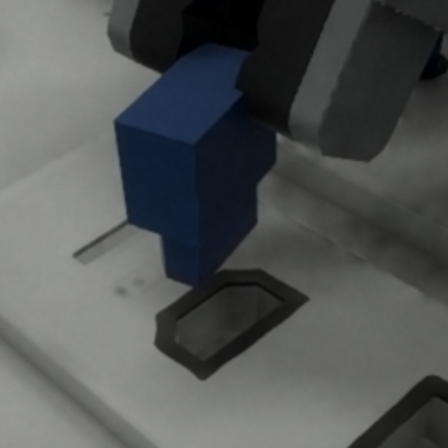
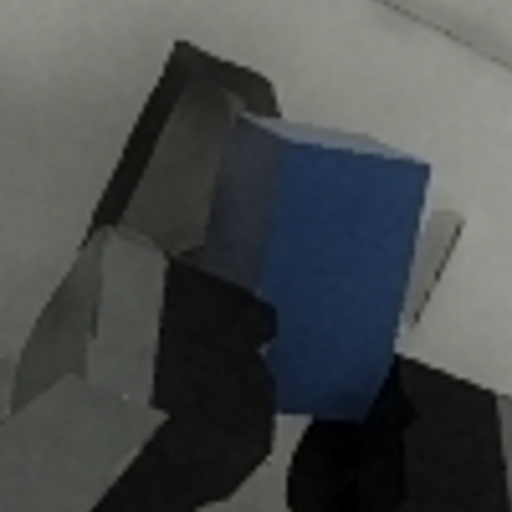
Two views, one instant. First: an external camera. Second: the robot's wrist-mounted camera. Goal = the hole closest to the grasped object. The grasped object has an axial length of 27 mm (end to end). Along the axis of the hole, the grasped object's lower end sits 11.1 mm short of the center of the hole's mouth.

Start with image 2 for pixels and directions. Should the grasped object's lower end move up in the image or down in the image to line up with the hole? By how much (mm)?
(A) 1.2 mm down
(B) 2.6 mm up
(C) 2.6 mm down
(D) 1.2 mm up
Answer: B
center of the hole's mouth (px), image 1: [223, 315]
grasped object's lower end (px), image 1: [207, 247]
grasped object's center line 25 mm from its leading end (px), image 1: [197, 101]
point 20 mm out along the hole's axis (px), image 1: [220, 215]
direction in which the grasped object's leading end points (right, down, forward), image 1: [0.10, 0.64, 0.76]
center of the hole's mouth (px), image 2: [194, 175]
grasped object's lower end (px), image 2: [249, 219]
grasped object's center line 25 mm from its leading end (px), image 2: [327, 281]
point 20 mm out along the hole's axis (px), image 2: [237, 213]
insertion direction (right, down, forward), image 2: [-0.23, -0.08, 0.97]
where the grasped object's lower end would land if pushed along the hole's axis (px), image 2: [224, 198]
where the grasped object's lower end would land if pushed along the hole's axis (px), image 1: [209, 300]
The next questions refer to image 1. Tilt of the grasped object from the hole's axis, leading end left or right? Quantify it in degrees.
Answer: right, 1 degree
